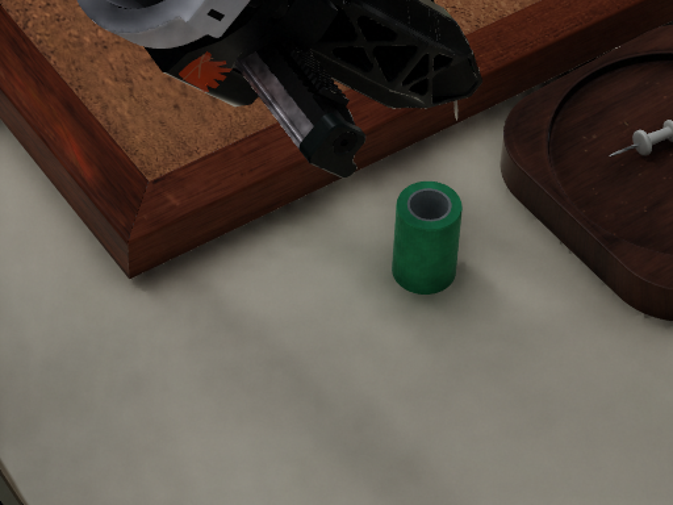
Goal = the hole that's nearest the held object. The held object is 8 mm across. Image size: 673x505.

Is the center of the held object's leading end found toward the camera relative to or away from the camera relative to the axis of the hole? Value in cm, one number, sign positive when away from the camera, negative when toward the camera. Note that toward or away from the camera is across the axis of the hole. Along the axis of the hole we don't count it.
0.56

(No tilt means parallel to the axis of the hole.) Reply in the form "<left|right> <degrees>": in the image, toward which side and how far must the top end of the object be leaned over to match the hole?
right 6

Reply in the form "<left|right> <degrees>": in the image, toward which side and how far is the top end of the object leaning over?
left 6

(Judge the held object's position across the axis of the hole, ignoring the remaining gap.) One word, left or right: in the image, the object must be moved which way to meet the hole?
left

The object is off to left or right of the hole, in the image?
Right
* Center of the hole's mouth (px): (429, 204)
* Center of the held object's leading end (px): (456, 120)
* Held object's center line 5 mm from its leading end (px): (455, 107)
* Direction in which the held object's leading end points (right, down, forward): [0.08, 0.67, 0.73]
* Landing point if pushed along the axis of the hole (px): (450, 192)
